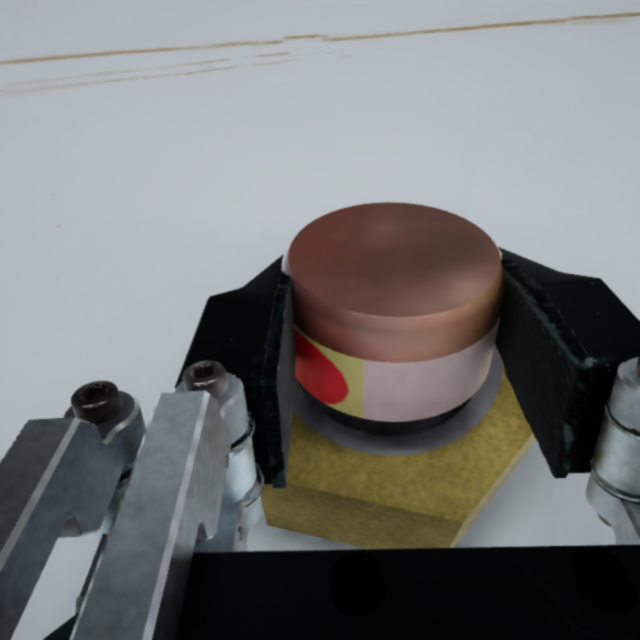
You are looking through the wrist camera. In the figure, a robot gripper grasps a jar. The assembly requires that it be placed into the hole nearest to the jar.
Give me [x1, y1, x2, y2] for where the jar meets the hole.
[220, 160, 580, 520]
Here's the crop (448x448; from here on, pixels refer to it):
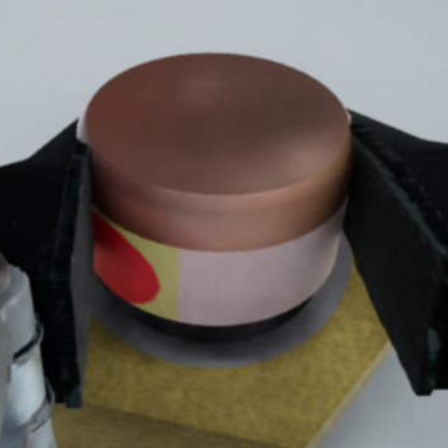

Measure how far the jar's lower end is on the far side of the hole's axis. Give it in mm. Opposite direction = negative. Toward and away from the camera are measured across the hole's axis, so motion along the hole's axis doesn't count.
-6

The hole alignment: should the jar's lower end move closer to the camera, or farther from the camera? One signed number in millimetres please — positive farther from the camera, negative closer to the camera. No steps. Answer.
+6

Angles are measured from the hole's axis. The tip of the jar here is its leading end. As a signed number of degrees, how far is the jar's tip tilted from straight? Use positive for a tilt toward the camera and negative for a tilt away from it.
+12.5°

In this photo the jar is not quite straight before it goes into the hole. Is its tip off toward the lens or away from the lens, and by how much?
Toward the lens, 12.5°

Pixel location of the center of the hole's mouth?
[205, 235]

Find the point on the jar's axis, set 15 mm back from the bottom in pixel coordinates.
[211, 171]

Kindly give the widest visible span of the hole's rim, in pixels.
239

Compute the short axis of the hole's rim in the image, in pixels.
194

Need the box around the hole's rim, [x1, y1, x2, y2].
[87, 147, 326, 342]

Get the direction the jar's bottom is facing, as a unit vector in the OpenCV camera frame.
[0.03, 0.78, 0.63]

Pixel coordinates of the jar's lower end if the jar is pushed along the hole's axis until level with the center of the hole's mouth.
[205, 258]
